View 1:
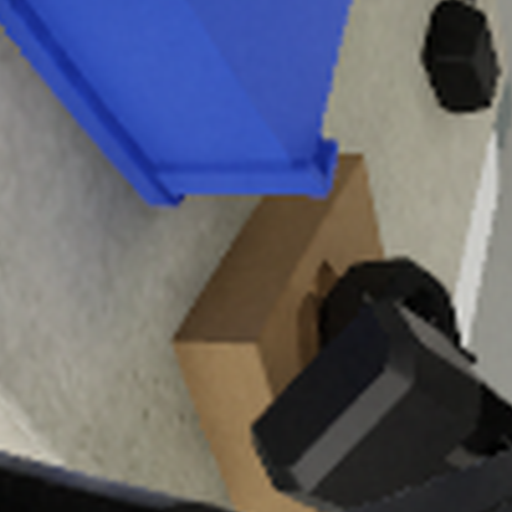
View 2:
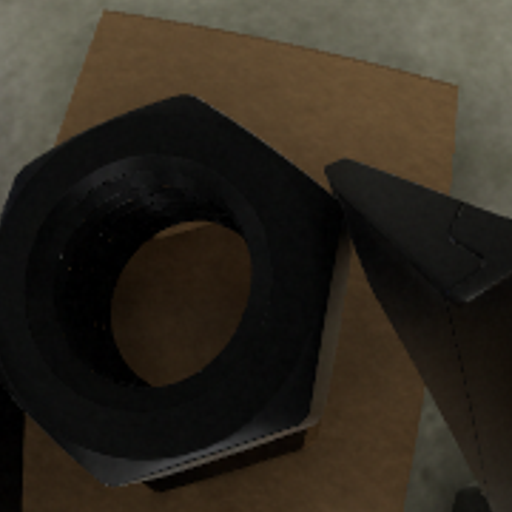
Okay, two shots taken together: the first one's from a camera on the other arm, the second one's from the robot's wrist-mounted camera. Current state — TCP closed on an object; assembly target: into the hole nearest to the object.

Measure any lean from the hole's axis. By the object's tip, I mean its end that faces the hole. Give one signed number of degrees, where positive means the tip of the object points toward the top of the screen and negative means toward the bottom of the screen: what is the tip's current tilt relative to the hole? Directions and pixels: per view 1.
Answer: -5

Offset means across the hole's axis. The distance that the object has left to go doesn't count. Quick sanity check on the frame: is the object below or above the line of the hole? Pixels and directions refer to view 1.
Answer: Above

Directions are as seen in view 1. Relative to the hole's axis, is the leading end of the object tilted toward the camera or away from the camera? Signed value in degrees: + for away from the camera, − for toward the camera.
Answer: 16

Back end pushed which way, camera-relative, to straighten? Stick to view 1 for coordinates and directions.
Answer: Away from the camera.

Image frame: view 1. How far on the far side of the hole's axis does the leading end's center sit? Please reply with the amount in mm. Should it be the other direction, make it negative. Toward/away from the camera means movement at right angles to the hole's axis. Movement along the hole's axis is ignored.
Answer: 0.6

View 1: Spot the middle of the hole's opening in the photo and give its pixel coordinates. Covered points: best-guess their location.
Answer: (328, 348)

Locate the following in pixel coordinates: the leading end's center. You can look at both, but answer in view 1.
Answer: (361, 346)

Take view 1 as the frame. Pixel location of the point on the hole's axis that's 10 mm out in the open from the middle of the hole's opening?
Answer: (352, 349)

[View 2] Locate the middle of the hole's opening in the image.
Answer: (194, 333)

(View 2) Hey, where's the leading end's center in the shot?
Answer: (194, 309)

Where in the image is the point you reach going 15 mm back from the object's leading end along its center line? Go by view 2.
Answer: (170, 296)

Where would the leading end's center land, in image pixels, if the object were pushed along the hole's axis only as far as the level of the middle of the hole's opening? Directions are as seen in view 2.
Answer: (193, 328)

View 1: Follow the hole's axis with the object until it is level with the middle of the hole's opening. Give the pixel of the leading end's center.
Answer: (329, 345)

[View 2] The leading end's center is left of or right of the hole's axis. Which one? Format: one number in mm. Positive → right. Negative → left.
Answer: -0.2
